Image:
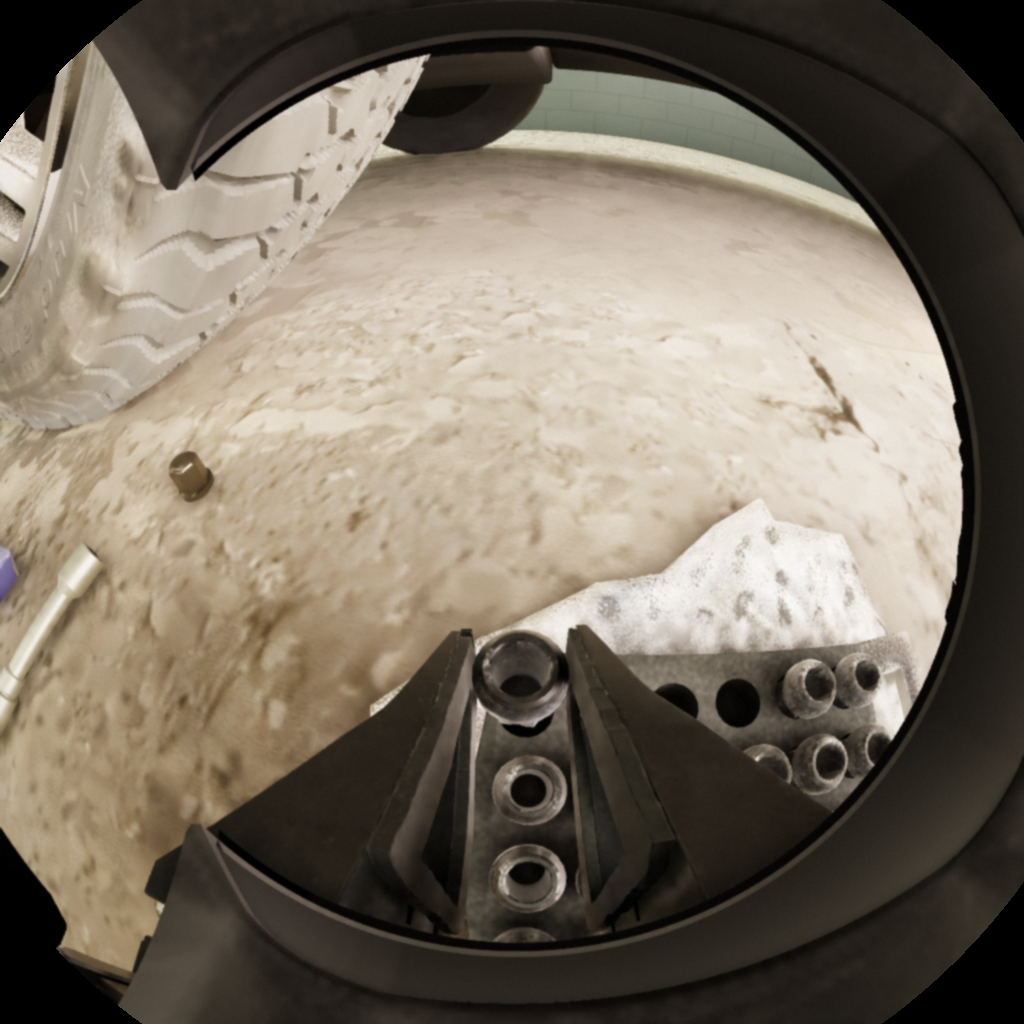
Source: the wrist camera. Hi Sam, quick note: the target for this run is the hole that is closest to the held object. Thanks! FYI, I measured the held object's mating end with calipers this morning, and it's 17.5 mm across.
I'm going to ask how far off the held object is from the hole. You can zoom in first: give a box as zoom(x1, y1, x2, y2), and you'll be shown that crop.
zoom(470, 660, 600, 790)
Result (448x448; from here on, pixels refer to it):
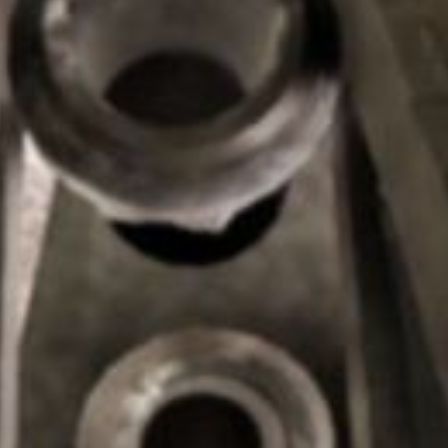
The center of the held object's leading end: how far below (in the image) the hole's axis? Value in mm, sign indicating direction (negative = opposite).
2.3
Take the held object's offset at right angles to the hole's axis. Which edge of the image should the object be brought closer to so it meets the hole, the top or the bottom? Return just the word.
top
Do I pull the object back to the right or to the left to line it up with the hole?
right
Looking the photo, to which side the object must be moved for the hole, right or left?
Right
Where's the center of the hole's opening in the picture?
x=191, y=174
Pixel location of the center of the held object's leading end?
x=174, y=134
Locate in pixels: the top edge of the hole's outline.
x=190, y=83
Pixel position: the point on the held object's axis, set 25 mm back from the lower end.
x=174, y=41
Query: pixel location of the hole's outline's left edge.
x=94, y=174
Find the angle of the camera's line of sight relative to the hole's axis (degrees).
11.5°
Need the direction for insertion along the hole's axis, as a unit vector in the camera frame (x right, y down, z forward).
[0.00, 0.61, 0.79]
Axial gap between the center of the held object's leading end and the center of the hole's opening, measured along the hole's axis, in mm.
Unclear from nearly end-on: probably 26 to 41 mm. A side view would settle it.
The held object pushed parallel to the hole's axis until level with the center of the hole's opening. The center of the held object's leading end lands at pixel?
x=170, y=197
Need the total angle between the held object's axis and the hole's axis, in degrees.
1.3°
